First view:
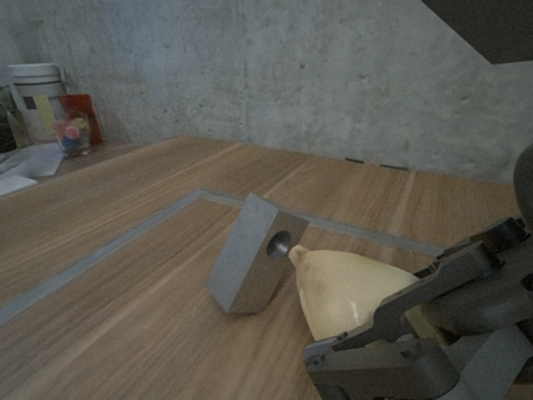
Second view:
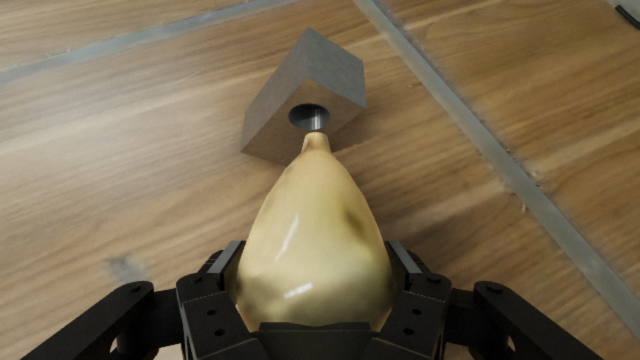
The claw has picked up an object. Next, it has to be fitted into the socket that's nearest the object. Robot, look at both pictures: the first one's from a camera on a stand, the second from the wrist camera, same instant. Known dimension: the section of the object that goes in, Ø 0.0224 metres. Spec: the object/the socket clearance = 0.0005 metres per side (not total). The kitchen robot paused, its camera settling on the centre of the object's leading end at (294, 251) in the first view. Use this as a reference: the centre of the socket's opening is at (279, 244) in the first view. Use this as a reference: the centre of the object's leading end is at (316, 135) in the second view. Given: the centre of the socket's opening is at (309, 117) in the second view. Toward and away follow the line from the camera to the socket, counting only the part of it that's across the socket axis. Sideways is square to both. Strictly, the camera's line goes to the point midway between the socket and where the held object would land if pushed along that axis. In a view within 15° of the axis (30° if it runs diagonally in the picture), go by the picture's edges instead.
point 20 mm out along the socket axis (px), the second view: (308, 148)
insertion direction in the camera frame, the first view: [-0.60, -0.37, 0.71]
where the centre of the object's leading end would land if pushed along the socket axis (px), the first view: (283, 242)
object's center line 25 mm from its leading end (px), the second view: (315, 180)
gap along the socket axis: 12.2 mm
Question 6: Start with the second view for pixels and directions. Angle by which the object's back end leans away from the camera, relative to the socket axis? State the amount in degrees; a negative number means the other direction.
8
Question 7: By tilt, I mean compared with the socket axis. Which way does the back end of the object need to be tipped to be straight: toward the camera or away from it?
The back end needs to be tipped toward the camera.
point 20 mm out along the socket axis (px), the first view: (297, 258)
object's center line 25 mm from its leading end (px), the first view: (319, 273)
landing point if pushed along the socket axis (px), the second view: (316, 117)
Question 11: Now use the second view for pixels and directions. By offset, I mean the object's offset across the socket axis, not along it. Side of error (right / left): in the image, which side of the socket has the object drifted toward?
Right
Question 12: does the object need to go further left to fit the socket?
yes
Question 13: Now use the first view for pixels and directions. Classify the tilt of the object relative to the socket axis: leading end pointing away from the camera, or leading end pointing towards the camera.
towards
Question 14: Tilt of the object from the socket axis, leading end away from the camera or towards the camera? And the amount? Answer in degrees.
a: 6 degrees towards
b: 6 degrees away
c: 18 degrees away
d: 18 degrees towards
a
